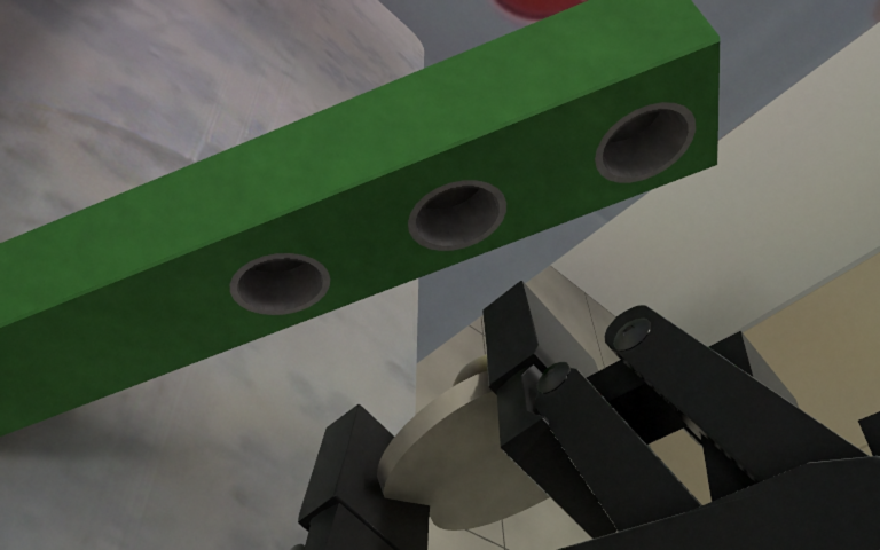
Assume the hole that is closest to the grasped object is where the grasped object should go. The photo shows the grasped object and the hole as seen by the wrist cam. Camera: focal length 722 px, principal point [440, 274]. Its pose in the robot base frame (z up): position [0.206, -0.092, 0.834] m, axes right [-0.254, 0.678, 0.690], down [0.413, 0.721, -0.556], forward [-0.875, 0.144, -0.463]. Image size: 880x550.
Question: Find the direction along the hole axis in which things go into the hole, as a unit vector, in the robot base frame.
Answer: [-0.78, -0.62, 0.00]

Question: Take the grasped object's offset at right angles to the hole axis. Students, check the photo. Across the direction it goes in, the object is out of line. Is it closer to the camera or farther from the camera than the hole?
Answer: Farther

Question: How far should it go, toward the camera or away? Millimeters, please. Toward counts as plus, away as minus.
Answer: +7.6 mm

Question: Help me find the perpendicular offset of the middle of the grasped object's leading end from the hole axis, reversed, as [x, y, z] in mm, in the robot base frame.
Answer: [2.7, -3.4, 7.3]

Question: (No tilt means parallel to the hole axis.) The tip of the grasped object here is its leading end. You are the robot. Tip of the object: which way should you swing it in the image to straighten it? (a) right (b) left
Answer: a

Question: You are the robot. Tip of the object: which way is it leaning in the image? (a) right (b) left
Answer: b

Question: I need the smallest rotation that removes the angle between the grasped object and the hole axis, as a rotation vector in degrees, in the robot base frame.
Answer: [-4, 5, -5]

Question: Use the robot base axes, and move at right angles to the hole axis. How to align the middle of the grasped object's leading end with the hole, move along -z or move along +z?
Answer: +z

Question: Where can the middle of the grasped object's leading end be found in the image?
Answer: [481, 366]

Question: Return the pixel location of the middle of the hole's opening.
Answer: [457, 217]

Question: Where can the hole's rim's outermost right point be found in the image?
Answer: [499, 204]

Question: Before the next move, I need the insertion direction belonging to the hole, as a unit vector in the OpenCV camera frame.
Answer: [-0.22, -0.77, 0.60]

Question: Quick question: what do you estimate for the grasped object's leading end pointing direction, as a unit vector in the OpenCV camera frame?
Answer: [-0.36, -0.72, 0.59]

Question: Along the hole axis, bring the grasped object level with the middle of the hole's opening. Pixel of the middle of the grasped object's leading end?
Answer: [445, 249]
